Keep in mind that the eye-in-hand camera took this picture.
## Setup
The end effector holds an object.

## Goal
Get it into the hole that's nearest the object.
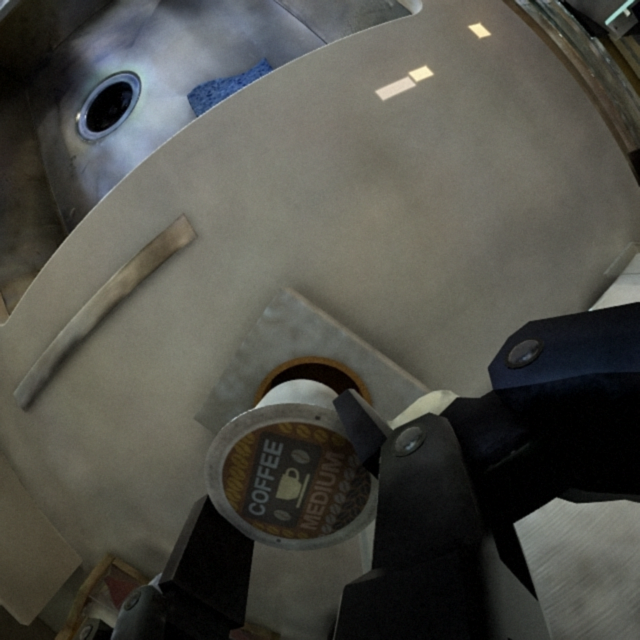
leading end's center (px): [302, 422]
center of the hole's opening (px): [312, 414]
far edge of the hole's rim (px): [305, 460]
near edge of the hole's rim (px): [319, 363]
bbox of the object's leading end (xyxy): [256, 378, 348, 461]
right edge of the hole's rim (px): [365, 421]
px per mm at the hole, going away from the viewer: 2.3
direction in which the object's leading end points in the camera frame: [-0.01, -0.10, 0.99]
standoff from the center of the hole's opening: 3 mm
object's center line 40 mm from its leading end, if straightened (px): [292, 477]
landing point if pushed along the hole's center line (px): [303, 419]
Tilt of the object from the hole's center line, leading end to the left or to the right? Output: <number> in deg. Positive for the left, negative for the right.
1
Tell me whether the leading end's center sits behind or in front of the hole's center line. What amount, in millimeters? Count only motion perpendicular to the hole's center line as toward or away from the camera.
behind, 3 mm
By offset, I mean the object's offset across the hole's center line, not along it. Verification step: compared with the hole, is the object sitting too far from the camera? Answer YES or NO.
YES
